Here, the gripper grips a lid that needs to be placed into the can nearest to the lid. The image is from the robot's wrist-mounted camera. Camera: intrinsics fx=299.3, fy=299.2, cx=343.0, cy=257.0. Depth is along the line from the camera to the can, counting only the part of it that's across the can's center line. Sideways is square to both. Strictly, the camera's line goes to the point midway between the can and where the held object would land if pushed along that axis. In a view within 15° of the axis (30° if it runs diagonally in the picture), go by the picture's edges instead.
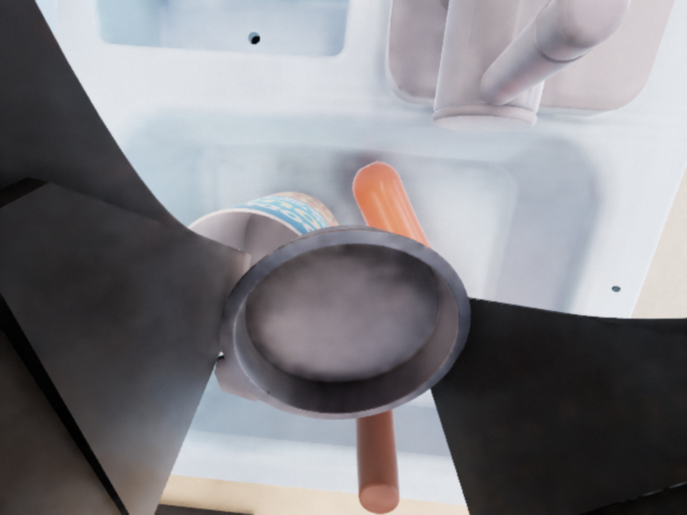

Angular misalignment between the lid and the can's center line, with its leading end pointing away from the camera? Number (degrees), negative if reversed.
-8
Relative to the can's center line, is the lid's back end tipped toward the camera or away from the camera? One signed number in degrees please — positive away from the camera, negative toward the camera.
8
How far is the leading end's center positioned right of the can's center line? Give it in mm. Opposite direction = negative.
33
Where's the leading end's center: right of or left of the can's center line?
Right
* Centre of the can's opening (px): [246, 290]
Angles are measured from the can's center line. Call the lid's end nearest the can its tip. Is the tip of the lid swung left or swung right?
It's swung left.
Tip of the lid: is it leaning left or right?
Left.
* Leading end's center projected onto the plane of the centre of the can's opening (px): [347, 288]
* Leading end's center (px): [345, 315]
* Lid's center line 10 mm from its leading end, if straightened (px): [343, 332]
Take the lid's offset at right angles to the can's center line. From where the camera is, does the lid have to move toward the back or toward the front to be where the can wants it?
back
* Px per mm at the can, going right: 2.7
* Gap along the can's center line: 21 mm
